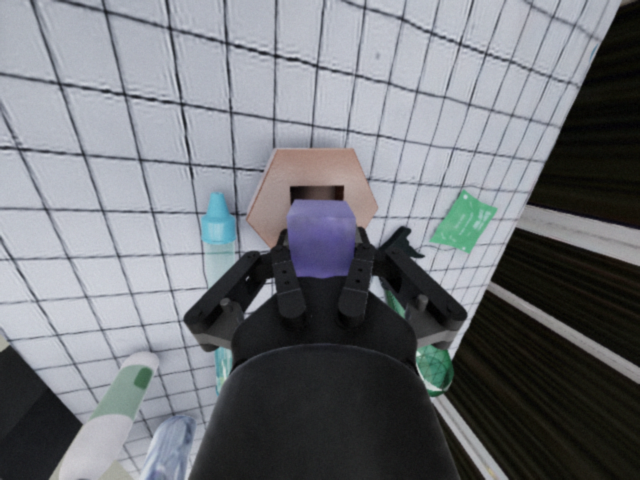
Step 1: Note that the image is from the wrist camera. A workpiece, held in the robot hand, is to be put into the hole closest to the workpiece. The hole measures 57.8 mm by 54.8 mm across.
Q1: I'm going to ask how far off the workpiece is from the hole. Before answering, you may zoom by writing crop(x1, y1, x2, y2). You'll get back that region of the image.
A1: crop(250, 150, 390, 290)
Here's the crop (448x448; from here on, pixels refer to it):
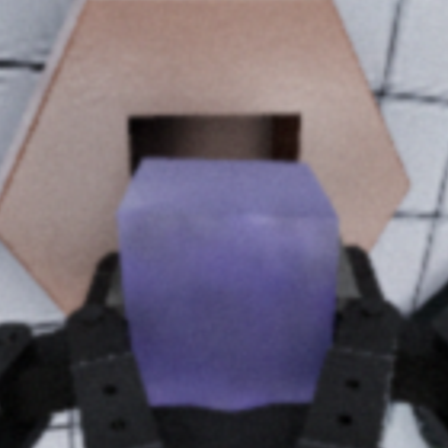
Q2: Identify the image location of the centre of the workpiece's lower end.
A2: [226, 241]
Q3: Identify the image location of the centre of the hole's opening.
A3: [217, 204]
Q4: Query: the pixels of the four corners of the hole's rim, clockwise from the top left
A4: [125, 117], [302, 107], [294, 276], [137, 296]
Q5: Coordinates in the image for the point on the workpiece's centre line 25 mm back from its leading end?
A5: [224, 272]
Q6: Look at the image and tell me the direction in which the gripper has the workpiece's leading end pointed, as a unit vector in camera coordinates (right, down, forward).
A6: [0.02, -0.41, 0.91]
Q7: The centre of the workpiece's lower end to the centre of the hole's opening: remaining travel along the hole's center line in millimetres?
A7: Hard to tell at this size: about 3 to 25 mm. A closer look would help.
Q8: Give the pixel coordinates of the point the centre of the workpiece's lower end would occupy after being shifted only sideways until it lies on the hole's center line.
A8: [228, 216]
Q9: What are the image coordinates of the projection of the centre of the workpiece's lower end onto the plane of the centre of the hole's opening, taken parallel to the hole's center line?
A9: [215, 227]
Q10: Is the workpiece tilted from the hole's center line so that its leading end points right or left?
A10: right
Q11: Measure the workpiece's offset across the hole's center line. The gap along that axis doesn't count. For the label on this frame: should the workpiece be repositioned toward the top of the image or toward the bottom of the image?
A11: Top
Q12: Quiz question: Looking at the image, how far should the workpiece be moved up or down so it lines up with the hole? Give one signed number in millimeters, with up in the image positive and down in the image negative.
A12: +8 mm
